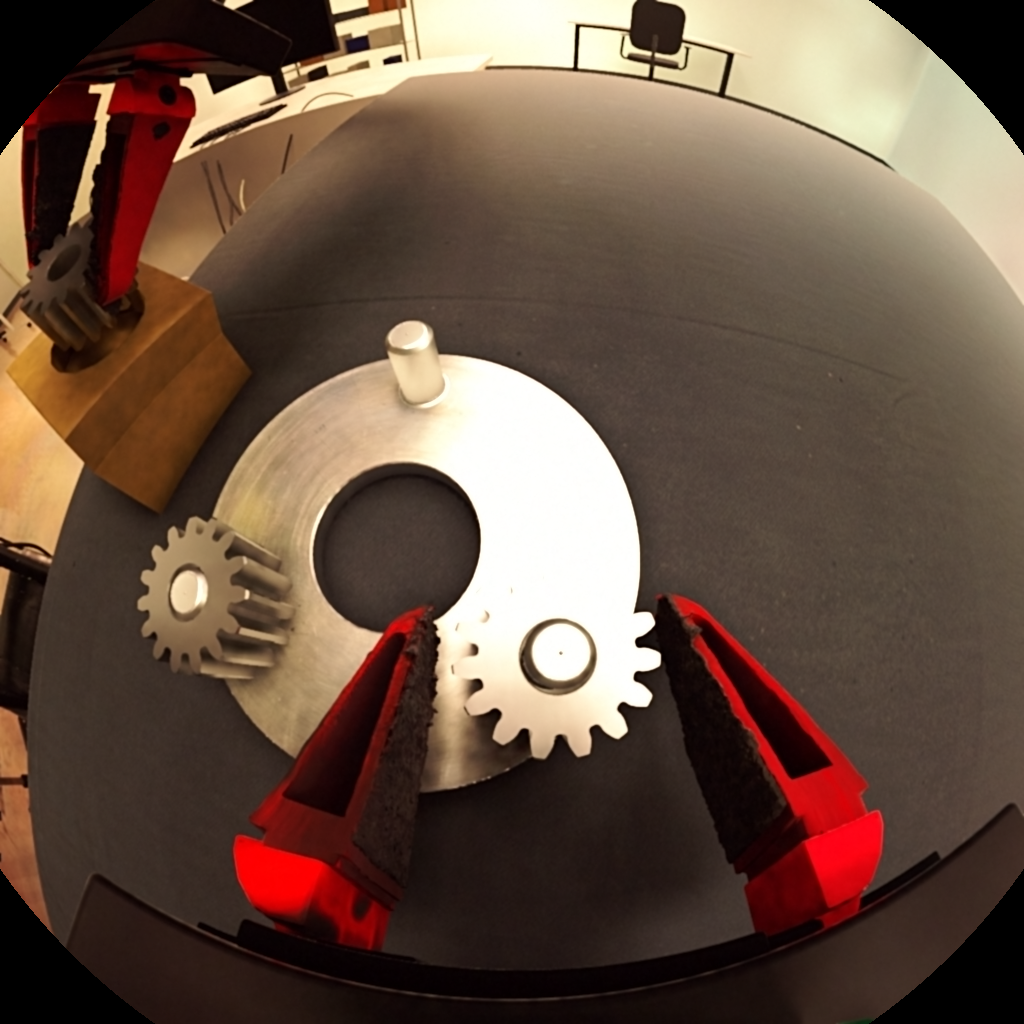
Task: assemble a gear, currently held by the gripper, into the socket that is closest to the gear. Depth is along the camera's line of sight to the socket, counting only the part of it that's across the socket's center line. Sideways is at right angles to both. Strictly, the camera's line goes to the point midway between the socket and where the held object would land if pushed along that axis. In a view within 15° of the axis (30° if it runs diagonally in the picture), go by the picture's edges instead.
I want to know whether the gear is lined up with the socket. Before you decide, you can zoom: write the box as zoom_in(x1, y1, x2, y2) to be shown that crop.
zoom_in(20, 210, 240, 430)
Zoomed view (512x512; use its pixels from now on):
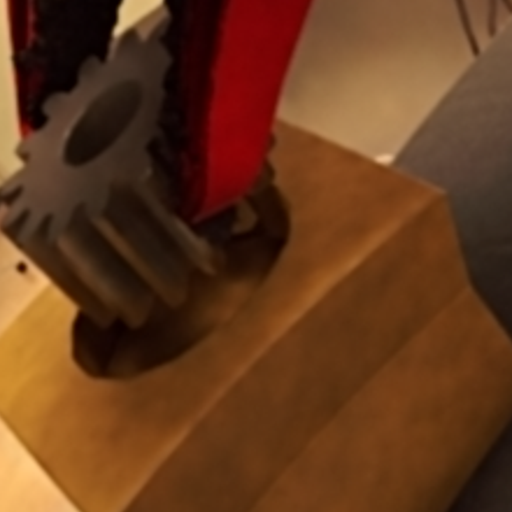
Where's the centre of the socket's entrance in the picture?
(176, 271)
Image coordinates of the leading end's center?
(172, 214)
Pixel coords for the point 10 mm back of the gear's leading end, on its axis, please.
(144, 180)
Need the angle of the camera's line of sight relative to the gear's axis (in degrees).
53
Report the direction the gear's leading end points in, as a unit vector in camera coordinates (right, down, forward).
[-0.29, 0.17, 0.94]
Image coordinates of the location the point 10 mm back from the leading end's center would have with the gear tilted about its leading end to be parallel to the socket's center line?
(151, 168)
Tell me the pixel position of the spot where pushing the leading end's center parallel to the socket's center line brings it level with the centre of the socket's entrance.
(183, 238)
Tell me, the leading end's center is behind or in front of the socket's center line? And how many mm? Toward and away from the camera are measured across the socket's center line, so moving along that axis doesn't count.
8 mm behind
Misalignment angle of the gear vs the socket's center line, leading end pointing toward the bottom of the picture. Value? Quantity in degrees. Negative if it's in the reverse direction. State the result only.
-10
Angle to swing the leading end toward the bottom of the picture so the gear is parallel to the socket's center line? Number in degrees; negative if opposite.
+10
